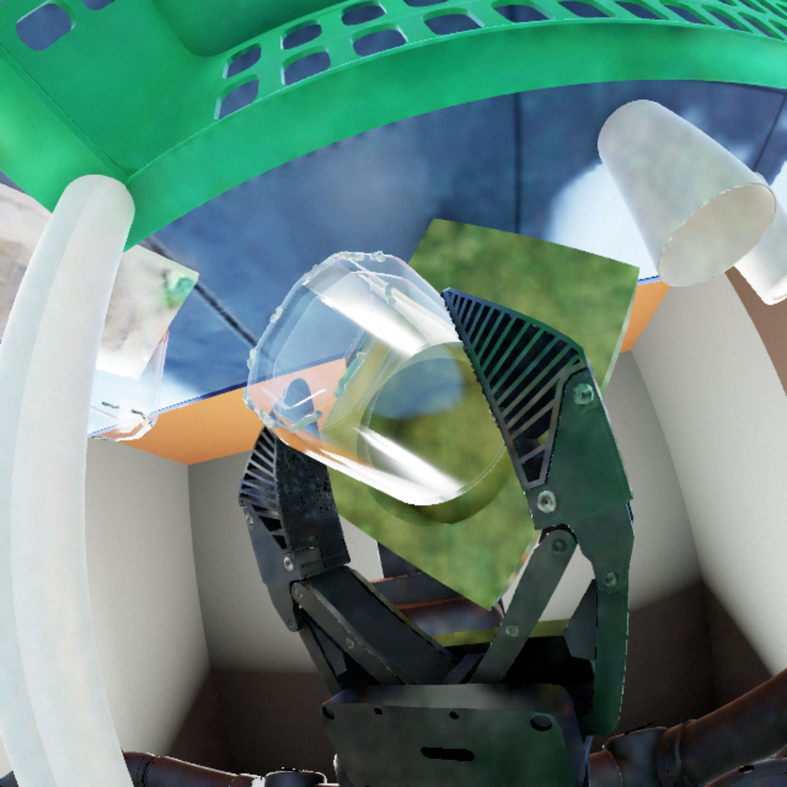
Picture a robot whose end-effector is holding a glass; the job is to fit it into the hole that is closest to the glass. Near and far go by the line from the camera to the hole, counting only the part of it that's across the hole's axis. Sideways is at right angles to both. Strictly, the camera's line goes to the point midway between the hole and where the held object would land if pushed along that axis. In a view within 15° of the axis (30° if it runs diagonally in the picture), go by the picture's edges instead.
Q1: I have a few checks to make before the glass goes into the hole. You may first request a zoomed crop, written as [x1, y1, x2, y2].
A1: [250, 320, 590, 660]
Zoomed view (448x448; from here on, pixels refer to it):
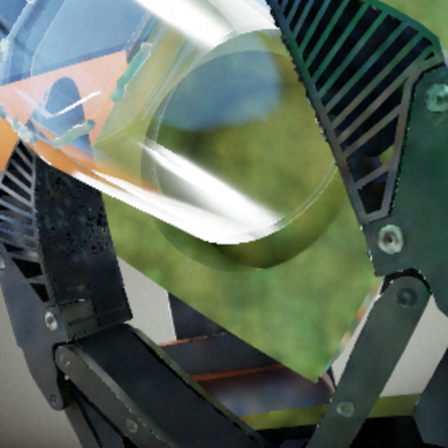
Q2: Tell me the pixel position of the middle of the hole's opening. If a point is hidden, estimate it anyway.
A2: (239, 157)
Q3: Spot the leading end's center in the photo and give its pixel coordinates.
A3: (241, 126)
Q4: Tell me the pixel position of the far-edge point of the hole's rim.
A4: (157, 107)
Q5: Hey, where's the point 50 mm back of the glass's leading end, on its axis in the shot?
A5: (133, 52)
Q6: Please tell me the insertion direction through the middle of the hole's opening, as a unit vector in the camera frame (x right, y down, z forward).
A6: [0.43, 0.28, 0.86]
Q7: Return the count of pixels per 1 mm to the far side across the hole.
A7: 2.8
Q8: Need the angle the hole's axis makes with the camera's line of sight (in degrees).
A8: 23°
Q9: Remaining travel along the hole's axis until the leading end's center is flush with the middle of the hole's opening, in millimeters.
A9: 12.2 mm
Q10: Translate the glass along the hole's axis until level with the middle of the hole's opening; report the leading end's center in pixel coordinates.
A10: (253, 134)
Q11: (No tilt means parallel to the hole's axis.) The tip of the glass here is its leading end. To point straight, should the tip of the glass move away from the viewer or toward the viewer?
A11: away
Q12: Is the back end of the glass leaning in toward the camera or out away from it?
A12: away
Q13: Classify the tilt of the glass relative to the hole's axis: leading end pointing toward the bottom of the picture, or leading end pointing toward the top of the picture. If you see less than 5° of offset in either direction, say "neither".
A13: neither
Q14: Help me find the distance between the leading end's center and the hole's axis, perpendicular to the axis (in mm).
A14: 9.0 mm
